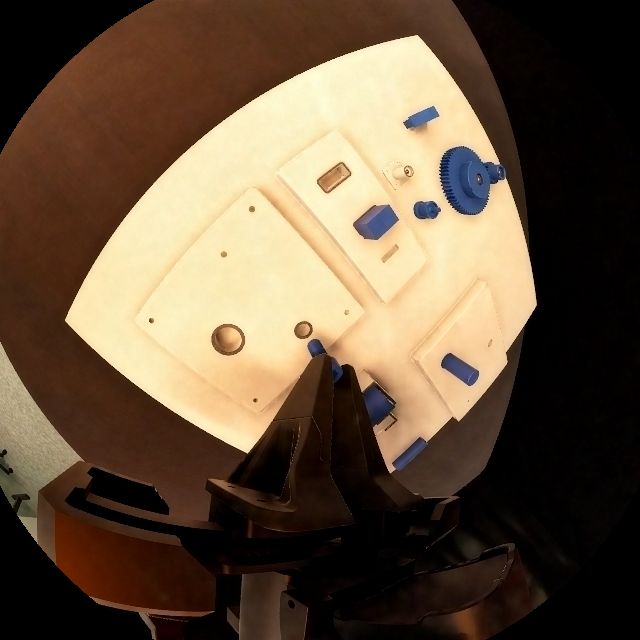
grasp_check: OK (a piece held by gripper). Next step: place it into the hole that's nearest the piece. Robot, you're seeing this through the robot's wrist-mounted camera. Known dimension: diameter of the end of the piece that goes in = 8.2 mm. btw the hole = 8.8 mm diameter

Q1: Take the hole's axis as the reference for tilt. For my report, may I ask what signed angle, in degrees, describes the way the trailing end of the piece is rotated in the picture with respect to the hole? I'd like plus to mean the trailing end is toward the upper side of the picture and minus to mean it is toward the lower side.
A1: -9°
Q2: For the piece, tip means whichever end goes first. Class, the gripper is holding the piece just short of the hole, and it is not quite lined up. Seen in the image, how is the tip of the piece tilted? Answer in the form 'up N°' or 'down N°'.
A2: up 9°
